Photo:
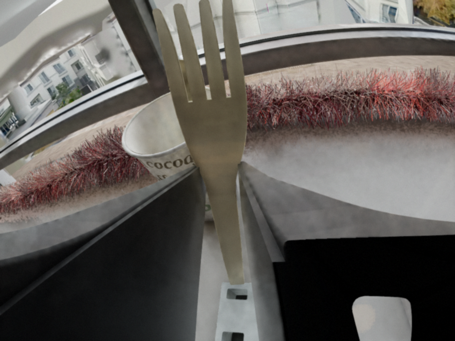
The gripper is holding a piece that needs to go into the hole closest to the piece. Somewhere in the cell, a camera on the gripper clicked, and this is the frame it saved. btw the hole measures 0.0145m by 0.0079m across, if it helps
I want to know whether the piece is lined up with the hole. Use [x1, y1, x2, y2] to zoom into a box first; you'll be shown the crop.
[200, 241, 300, 341]
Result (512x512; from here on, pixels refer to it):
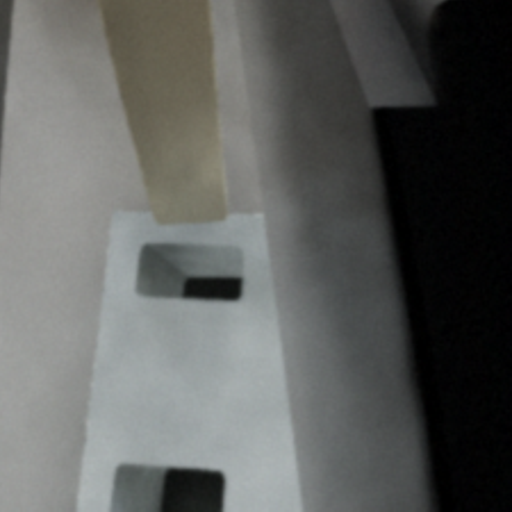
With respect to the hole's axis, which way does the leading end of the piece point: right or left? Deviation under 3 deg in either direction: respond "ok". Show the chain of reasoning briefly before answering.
Leading end at (191, 212)
30 mm back along its center line: (172, 106)
If it were straight, that would be at (129, 149)
The difference has a component of 41.3 px right
At about 9.01 px/mm, that's 41.3 / 9.01 = 4.6 mm
Its back end leans asin(4.6 / 30) = 9° that way, so its leading end points left
So: left
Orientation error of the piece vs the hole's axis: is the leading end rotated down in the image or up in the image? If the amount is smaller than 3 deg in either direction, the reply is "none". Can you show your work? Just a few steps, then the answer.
Leading end at (191, 212)
30 mm back along its center line: (172, 106)
If it were straight, that would be at (129, 149)
The difference has a component of 41.8 px up in the image
At about 8.56 px/mm, that's 41.8 / 8.56 = 4.9 mm
Its back end leans asin(4.9 / 30) = 9° that way, so its leading end points down in the image
So: down
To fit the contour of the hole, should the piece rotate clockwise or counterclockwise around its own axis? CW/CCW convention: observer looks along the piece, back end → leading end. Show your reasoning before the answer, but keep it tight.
Across its leading end, its midline runs from (154, 215) to (228, 210)
Matched to the hole, that would run from (154, 210) to (228, 215)
So it's rolled about 8° counterclockwise
So: clockwise
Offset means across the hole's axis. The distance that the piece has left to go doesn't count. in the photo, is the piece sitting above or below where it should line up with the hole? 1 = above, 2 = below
1
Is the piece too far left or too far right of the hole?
right
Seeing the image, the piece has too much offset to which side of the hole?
The right
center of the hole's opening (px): (189, 271)
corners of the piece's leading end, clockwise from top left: (154, 204), (228, 199), (229, 220), (154, 225)
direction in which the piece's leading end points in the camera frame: [0.10, 0.78, 0.62]
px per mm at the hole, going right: 7.3
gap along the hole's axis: 7.6 mm
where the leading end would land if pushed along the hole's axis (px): (203, 225)
